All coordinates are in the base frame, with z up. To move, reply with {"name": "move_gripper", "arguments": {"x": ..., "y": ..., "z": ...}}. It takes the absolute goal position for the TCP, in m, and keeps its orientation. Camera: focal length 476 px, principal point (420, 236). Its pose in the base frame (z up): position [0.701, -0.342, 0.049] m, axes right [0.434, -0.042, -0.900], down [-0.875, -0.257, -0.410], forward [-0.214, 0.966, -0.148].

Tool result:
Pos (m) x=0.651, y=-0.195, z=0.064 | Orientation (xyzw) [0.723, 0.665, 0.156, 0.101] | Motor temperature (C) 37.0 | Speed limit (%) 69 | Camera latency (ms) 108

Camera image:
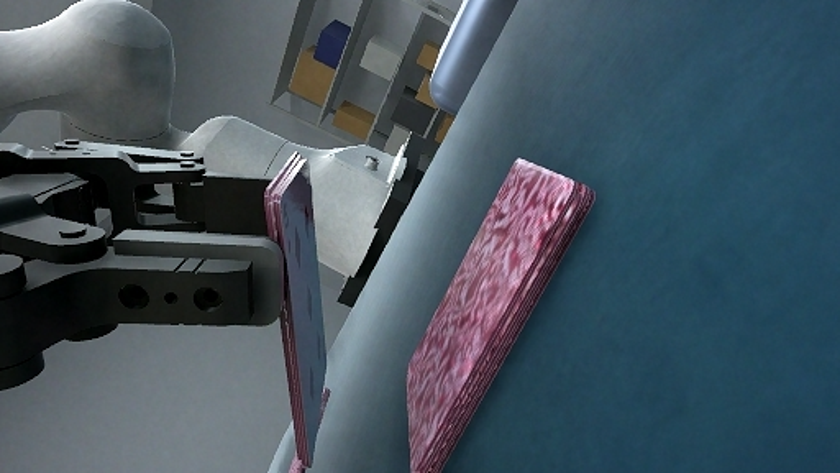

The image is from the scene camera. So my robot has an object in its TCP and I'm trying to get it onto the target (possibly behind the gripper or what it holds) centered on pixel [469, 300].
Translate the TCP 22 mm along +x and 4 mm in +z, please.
{"name": "move_gripper", "arguments": {"x": 0.673, "y": -0.195, "z": 0.068}}
